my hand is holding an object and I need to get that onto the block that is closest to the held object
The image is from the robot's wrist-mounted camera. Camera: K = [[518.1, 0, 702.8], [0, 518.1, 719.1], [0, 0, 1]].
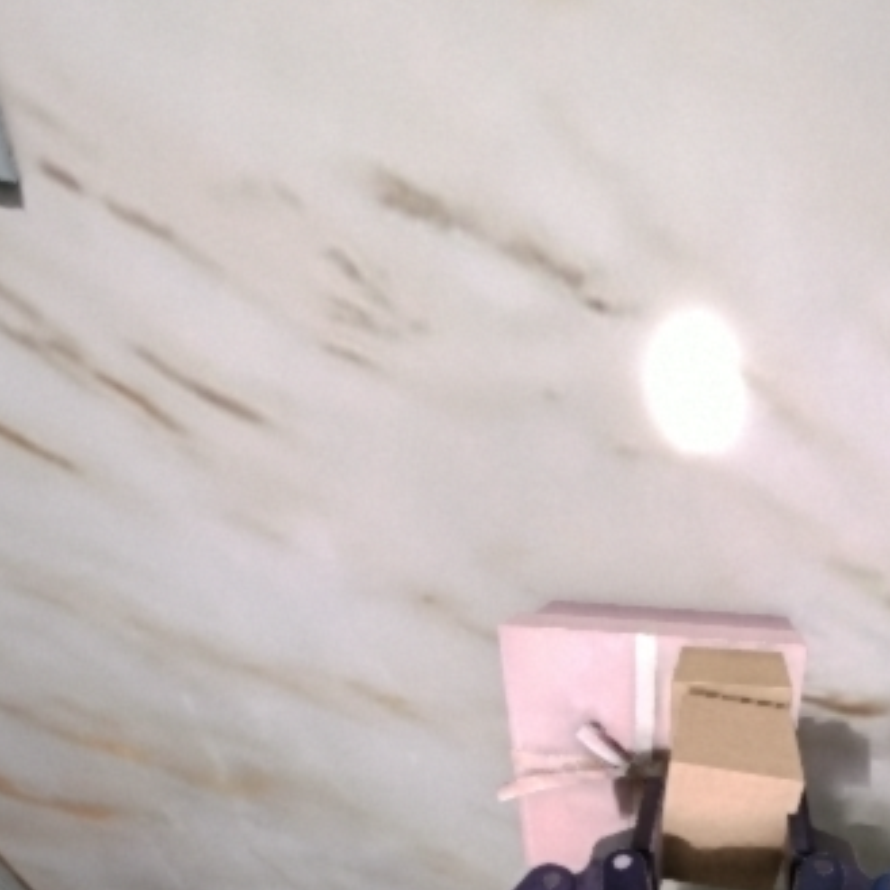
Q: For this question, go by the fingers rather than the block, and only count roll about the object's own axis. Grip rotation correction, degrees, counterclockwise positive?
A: +10°
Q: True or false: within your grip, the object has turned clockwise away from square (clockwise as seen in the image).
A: True
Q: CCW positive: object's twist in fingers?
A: -10°
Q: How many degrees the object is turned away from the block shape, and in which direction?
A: 6° clockwise
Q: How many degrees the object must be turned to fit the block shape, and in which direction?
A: 6° counterclockwise
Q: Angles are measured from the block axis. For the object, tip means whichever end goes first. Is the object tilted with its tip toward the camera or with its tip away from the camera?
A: It's tilted 4° with its tip toward the camera.
